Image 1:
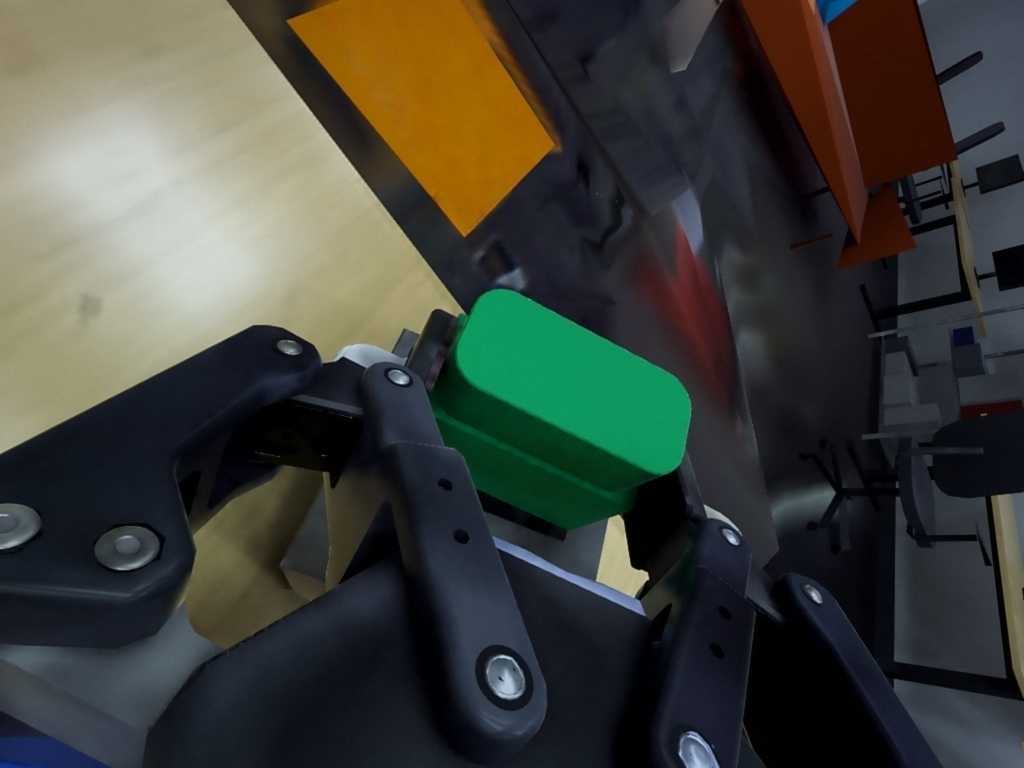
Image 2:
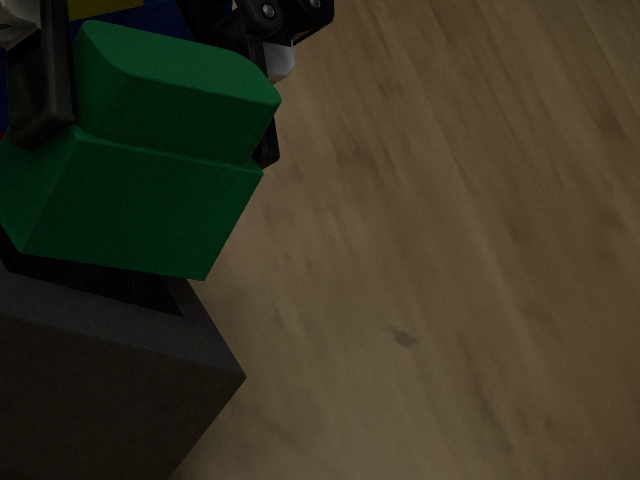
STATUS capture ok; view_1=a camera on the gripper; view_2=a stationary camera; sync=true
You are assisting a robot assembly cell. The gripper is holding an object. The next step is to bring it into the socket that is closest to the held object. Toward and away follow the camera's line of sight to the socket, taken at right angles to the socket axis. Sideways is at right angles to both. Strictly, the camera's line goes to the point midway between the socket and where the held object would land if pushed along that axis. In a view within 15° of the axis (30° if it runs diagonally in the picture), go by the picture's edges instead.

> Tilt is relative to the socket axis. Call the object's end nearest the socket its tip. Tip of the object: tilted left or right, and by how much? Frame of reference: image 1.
Left by 7°
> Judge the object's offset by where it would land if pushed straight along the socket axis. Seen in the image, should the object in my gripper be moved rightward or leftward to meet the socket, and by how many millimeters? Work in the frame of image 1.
Leftward, 1.3 mm
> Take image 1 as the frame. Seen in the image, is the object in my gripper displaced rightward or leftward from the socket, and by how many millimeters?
Rightward, 1.3 mm
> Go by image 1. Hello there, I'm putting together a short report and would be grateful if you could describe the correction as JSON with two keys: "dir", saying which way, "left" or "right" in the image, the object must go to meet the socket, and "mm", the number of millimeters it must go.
{"dir": "left", "mm": 1.3}
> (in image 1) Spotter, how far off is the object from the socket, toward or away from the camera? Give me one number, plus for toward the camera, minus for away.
-1.9 mm
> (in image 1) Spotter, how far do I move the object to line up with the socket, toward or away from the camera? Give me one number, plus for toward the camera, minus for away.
+1.9 mm
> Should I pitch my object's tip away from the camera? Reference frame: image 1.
No.
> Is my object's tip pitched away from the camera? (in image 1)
Yes.
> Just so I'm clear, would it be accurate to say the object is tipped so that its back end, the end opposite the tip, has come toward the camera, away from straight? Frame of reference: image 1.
Yes
